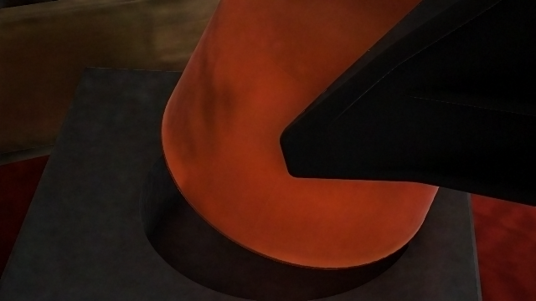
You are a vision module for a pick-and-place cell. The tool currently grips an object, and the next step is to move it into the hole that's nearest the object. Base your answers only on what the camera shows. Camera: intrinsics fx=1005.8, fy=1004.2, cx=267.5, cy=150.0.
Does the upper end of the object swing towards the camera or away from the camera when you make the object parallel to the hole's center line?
away

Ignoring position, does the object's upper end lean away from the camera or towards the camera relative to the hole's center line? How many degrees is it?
towards, 9 deg

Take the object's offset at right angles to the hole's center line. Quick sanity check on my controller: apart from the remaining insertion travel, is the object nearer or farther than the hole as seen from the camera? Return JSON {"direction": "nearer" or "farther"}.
{"direction": "farther"}

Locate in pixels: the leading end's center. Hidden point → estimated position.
x=298, y=153

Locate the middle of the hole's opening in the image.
x=279, y=198

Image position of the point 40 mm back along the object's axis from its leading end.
x=347, y=43

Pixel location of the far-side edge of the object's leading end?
x=304, y=59

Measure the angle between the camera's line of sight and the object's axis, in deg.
45 deg

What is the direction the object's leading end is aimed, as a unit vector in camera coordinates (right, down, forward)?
[-0.27, 0.64, 0.72]

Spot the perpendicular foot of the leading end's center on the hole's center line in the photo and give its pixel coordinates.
x=279, y=164

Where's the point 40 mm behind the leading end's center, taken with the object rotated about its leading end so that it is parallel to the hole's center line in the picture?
x=302, y=23

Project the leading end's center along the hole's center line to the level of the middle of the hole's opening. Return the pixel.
x=297, y=187
